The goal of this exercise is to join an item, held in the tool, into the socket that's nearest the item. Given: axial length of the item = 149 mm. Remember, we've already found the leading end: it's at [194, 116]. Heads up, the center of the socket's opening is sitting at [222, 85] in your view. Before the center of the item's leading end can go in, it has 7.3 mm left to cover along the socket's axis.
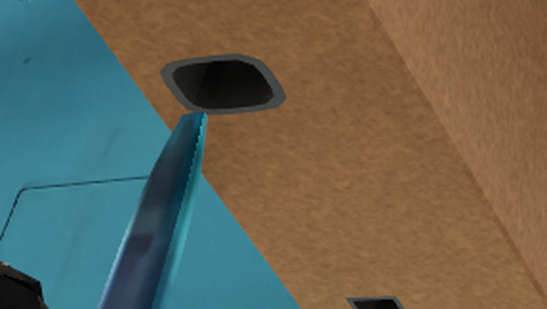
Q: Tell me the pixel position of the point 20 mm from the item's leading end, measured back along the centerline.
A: [150, 250]
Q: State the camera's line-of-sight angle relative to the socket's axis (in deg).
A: 54°
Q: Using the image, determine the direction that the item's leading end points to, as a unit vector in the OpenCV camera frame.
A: [0.28, -0.76, 0.58]
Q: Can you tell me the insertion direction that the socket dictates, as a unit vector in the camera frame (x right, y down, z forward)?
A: [0.29, -0.75, 0.60]
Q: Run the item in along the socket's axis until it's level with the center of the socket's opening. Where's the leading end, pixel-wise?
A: [210, 71]
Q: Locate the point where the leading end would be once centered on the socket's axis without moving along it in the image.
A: [207, 130]
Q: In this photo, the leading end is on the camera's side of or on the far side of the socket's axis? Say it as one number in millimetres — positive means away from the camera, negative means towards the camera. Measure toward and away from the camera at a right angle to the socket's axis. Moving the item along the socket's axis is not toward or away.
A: -2.0
